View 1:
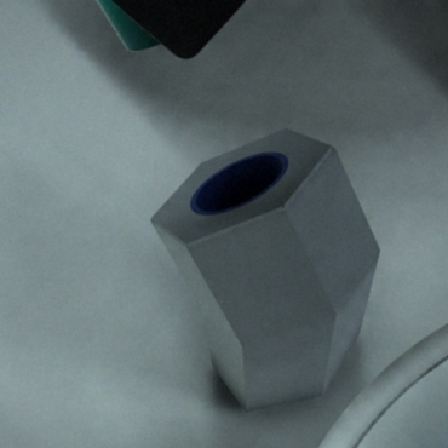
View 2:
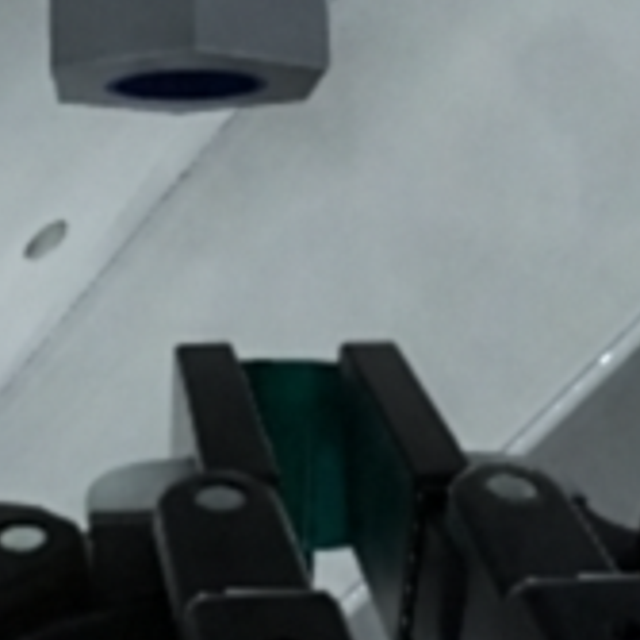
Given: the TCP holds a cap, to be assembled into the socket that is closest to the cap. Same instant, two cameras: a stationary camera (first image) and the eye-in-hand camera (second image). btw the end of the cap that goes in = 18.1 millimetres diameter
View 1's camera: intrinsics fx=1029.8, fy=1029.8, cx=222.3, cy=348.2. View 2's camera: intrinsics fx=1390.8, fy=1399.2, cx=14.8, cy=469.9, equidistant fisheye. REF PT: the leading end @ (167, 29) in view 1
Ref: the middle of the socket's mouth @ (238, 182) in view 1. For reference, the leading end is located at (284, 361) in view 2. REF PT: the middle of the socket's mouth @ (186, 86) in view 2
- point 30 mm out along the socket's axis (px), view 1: (168, 45)
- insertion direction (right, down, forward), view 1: [0.43, 0.75, 0.51]
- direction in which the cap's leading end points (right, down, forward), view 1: [0.41, 0.77, 0.49]
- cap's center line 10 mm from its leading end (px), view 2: (283, 442)
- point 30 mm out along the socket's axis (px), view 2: (192, 318)
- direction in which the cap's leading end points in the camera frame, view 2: [0.01, -1.00, -0.04]
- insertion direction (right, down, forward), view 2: [-0.02, -1.00, -0.06]
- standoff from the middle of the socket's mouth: 36 mm
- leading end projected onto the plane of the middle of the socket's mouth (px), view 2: (277, 79)
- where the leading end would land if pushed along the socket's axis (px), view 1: (254, 203)
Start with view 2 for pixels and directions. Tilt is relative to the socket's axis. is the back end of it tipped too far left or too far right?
left
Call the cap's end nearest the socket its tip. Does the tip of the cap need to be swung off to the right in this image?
No.
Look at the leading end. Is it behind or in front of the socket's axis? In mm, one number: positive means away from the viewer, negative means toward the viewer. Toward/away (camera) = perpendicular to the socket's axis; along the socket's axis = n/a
-3
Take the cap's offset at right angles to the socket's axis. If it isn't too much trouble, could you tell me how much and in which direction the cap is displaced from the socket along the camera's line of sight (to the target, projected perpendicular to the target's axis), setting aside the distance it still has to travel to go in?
3 mm toward the camera
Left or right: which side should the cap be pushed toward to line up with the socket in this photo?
left
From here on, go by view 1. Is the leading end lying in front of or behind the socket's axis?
in front
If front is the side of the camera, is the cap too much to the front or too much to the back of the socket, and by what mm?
Too much to the front, 12 mm.
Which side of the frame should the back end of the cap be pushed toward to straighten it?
Left
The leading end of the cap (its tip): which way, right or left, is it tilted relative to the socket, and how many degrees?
Left, 1.6°
